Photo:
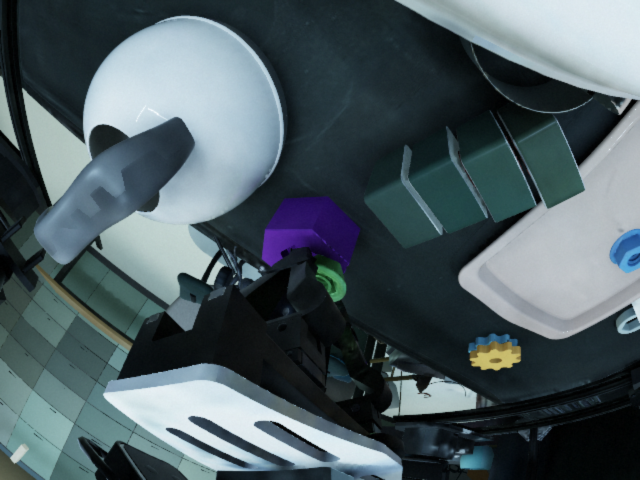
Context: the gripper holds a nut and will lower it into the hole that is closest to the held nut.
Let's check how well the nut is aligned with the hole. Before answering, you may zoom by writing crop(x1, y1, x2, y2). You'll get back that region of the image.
crop(240, 180, 400, 340)
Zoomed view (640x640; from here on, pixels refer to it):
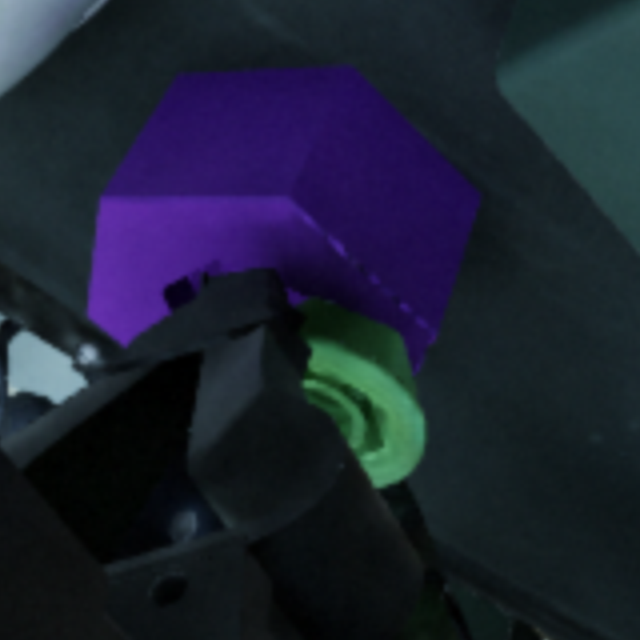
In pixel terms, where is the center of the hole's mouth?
(247, 326)
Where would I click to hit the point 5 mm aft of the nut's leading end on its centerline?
(327, 382)
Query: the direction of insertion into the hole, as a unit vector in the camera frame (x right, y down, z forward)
[0.30, -0.70, 0.65]
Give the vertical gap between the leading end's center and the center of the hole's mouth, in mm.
2.5 mm
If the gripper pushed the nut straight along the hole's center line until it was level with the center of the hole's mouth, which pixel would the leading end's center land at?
(341, 347)
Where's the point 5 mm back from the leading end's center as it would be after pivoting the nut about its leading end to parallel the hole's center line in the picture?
(327, 384)
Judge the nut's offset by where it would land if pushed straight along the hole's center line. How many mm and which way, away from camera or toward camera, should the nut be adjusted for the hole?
4.9 mm away from the camera.
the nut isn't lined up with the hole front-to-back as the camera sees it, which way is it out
forward, toward the camera
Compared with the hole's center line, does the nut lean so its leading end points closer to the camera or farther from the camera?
farther
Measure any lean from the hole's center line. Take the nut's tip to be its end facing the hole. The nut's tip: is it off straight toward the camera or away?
Away, by 5°.
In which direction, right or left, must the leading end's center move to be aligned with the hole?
left
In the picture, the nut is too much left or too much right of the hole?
Too much right
